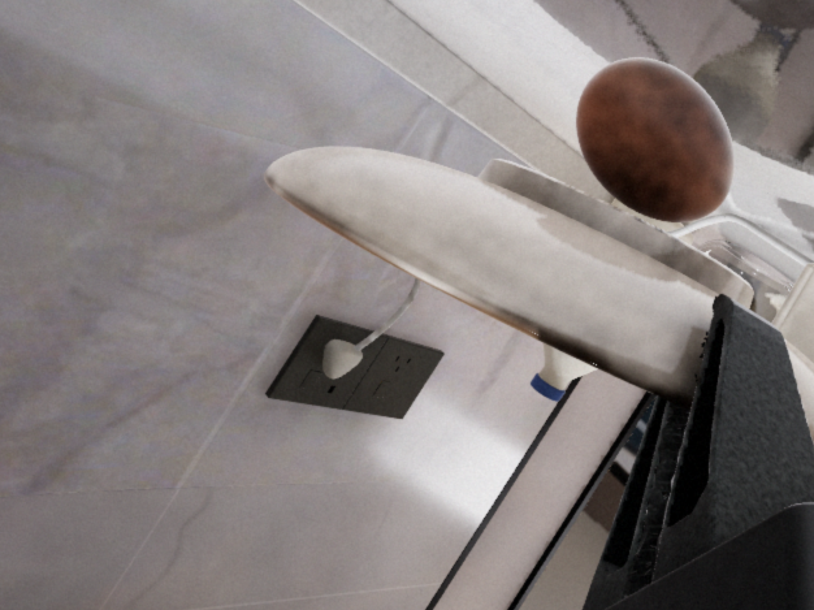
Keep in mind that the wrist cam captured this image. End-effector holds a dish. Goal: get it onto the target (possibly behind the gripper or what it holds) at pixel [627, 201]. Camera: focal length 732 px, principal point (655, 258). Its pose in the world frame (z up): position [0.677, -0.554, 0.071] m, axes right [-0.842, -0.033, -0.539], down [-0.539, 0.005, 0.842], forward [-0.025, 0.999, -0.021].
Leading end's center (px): (625, 227)
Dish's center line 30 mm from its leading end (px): (580, 317)
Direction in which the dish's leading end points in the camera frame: [0.45, -0.89, 0.07]
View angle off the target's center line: 86°
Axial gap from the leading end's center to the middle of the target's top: 7.3 mm
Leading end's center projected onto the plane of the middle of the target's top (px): (638, 207)
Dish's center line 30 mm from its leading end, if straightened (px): (571, 311)
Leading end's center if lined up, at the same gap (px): (615, 221)
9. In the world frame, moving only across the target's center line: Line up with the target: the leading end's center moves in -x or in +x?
+x
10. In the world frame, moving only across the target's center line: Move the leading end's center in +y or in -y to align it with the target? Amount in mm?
Unclear from this view: probably between 11.0 mm -y and 9.0 mm +y. A closer look or another angle would help.
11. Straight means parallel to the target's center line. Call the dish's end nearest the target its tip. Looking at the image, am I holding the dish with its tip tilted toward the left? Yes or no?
Yes
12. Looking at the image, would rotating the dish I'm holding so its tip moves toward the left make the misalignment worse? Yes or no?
Yes
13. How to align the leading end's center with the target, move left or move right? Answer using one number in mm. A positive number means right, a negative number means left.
-3.7
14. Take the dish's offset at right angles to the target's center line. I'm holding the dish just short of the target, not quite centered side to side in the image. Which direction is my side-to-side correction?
Leftward.
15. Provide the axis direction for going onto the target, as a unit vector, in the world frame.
[0.00, 0.00, -1.00]
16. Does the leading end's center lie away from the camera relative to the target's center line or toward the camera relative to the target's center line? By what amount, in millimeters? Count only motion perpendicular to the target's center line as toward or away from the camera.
Can't tell exactly from this view: somewhere between 19.0 mm toward and 6.0 mm away. A closer look or another angle would help.
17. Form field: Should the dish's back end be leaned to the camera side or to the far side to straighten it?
The back end should be leaned 3° to the far side.
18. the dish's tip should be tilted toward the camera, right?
yes
